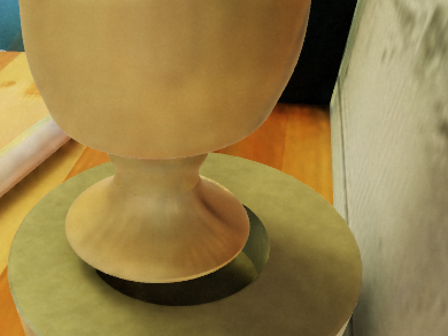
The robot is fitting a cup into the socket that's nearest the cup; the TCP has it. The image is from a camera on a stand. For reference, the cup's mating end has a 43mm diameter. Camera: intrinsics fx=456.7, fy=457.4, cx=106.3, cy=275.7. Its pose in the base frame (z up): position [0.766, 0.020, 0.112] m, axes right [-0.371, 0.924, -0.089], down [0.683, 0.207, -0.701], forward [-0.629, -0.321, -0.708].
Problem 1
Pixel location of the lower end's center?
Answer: [155, 226]
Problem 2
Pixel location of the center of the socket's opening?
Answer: [175, 238]
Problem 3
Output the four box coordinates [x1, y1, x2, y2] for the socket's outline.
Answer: [86, 186, 269, 306]
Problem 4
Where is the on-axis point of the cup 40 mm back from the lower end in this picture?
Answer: [159, 47]
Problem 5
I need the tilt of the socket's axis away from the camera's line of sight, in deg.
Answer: 49°
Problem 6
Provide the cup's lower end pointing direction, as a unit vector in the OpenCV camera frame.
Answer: [0.05, 0.74, 0.67]
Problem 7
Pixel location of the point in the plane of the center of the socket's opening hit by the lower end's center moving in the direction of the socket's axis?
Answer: [155, 238]
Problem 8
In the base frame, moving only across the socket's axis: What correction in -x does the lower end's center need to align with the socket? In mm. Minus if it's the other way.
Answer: 1.4
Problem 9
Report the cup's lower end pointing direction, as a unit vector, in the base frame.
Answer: [0.07, -0.01, -1.00]
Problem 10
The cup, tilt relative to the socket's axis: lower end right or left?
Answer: Left
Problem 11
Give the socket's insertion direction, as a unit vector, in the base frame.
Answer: [0.00, 0.00, -1.00]
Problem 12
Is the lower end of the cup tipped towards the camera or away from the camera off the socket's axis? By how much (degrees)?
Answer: Towards, 3°
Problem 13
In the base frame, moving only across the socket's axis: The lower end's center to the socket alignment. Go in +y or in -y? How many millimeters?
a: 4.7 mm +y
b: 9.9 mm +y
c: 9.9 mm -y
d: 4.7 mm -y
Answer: a
